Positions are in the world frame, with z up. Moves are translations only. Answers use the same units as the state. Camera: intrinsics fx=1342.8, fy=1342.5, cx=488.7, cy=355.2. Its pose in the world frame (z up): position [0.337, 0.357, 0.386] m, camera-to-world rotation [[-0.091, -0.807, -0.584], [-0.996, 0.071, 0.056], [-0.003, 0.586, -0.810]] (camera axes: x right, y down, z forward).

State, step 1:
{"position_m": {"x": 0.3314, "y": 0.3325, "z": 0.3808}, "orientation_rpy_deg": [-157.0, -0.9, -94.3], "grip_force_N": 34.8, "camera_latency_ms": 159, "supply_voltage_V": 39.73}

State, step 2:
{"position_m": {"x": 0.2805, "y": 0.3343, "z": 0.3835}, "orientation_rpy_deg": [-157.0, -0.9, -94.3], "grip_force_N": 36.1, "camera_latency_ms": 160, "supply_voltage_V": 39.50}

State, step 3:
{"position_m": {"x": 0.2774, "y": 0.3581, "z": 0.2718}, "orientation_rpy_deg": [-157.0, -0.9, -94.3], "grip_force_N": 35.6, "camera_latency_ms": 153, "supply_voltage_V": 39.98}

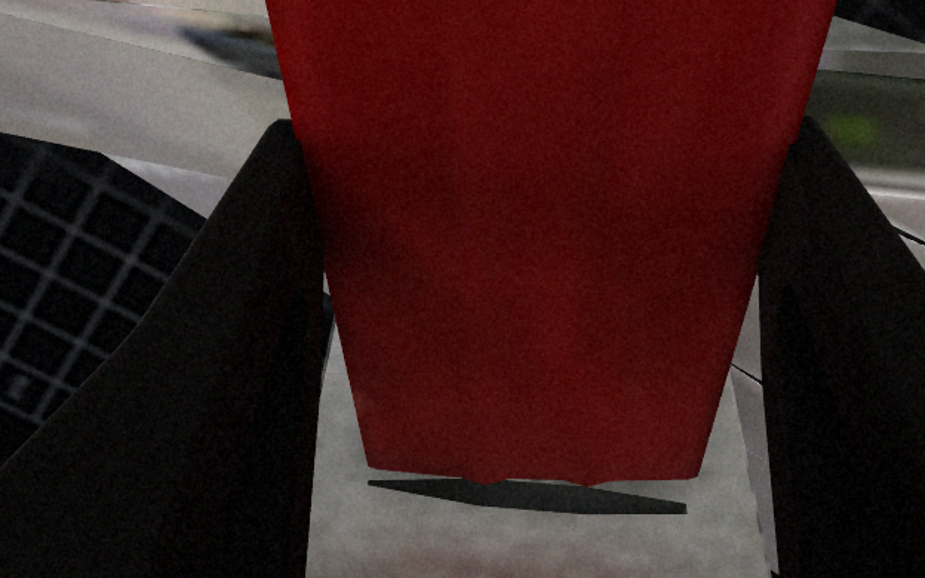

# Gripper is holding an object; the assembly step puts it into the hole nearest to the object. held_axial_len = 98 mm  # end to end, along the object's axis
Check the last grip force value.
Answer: 35.6 N

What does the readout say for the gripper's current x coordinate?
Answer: 0.2774 m

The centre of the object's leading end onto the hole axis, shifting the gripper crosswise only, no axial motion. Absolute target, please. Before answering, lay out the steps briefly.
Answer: Now at {"x": 0.2774, "y": 0.3581, "z": 0.2718}
Move by {"x": -0.0001, "y": -0.0004, "z": -0.0042}
x: 0.2774 - 0.0001 = 0.2773
y: 0.3581 - 0.0004 = 0.3577
z: 0.2718 - 0.0042 = 0.2676
Final answer: {"x": 0.2773, "y": 0.3577, "z": 0.2676}
